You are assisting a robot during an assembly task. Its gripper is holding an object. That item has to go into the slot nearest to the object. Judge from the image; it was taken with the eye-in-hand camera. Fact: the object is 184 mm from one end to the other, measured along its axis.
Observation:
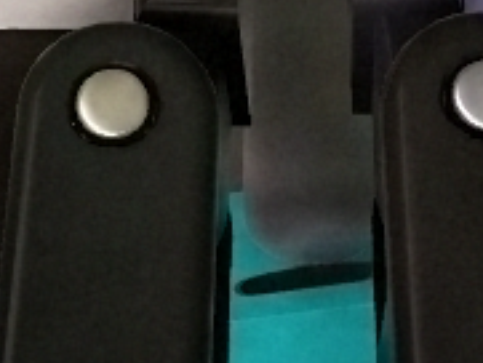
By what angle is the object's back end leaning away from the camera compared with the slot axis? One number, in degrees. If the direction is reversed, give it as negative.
-10
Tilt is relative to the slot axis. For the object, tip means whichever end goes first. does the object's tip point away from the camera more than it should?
yes
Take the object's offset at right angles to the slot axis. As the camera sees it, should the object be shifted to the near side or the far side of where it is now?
the far side
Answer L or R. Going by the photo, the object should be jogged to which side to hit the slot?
L
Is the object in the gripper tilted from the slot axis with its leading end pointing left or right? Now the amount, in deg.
12° left
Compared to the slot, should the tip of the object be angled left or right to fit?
Right.
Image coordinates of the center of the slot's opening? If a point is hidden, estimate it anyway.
(305, 277)
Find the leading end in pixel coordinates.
(313, 259)
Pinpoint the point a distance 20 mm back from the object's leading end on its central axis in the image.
(307, 163)
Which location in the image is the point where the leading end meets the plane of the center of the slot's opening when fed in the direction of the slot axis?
(321, 274)
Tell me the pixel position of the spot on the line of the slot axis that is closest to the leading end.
(297, 262)
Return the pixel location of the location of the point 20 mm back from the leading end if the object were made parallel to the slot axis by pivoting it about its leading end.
(259, 157)
